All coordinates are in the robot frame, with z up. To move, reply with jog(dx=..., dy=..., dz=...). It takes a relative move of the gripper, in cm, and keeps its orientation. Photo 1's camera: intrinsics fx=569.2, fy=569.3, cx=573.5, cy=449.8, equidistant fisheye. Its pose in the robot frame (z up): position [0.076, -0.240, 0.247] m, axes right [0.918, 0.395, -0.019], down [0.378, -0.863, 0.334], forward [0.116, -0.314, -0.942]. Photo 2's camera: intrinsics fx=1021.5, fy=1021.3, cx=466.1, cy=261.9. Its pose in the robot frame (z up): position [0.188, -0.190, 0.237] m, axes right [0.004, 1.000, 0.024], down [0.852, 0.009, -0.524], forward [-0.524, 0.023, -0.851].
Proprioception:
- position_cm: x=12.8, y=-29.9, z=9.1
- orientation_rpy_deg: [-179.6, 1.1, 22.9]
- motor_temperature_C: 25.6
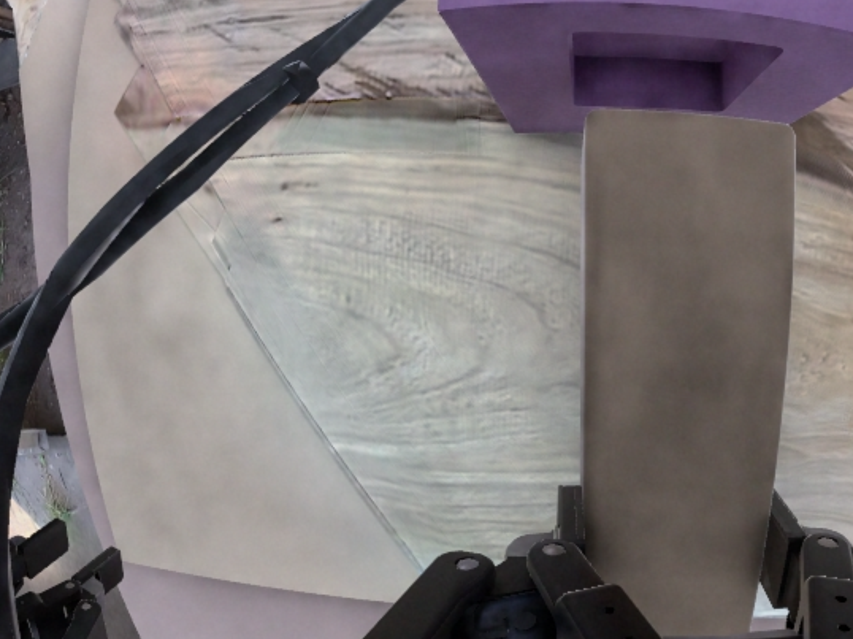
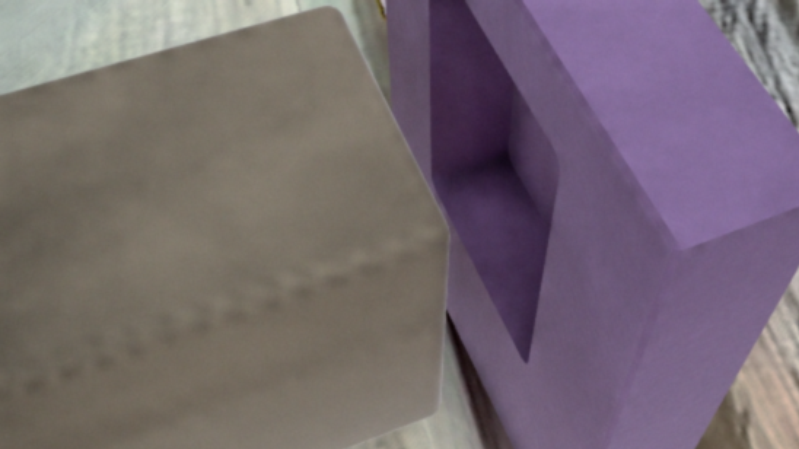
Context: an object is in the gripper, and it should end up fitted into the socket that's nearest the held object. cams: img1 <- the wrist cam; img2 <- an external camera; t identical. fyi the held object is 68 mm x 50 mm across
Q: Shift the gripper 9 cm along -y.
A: jog(dx=0.0, dy=-9.0, dz=0.0)
